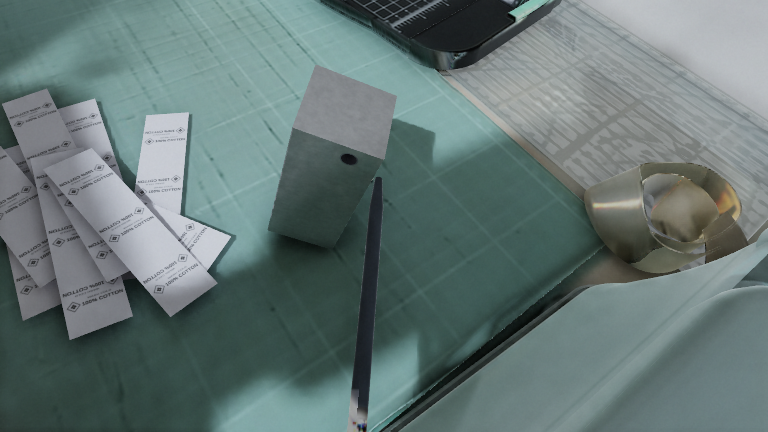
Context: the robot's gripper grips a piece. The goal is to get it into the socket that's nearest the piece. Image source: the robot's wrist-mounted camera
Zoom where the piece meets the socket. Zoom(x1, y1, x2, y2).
zoom(290, 100, 440, 250)
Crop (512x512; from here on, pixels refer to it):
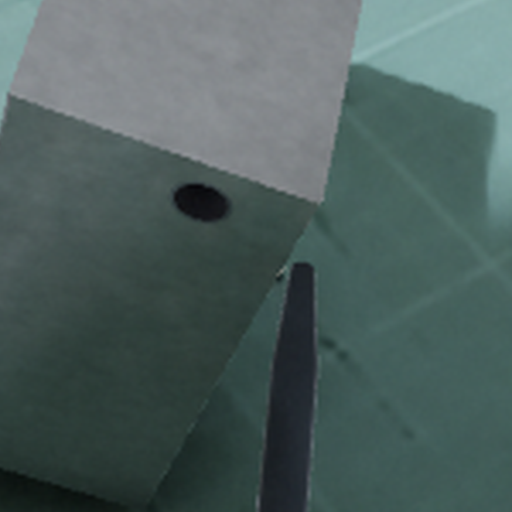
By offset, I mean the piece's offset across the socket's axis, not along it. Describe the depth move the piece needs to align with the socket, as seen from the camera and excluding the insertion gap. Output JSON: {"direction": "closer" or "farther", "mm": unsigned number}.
{"direction": "farther", "mm": 3.6}
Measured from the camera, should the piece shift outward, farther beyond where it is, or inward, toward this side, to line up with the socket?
Outward
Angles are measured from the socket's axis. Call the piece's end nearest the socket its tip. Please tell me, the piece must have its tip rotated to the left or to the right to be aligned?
To the right.
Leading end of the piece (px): (302, 269)
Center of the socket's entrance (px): (201, 202)
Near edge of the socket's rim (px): (204, 185)
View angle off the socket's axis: 51°
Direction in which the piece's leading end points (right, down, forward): [0.06, -0.85, 0.52]
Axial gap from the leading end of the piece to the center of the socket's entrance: 8.2 mm
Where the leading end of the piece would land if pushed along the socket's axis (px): (315, 207)
